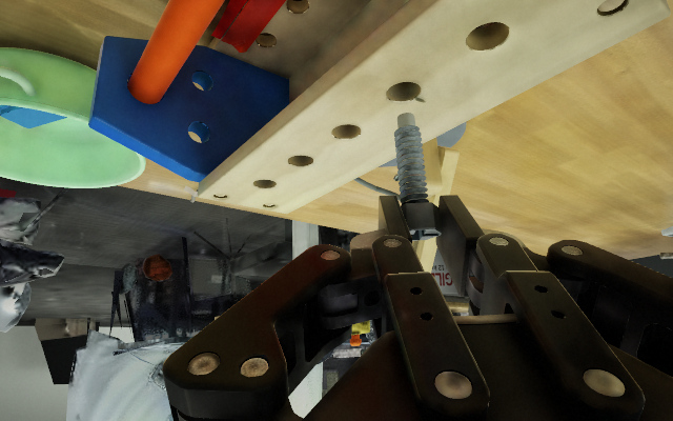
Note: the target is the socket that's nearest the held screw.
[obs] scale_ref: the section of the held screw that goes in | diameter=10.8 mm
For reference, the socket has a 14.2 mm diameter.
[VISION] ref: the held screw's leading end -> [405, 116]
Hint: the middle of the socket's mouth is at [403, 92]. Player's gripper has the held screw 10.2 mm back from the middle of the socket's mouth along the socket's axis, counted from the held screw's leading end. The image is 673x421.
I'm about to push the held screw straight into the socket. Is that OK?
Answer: Not yet. Move the held screw 2.2 mm toward the camera. Then slide it straight in.
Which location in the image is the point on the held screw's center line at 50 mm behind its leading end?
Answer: [417, 232]
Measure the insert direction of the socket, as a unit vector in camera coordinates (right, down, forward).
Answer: [-0.04, -0.95, 0.32]
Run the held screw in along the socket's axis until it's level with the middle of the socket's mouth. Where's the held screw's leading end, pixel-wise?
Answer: [403, 95]
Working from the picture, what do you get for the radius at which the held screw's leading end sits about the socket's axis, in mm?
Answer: 2.2 mm
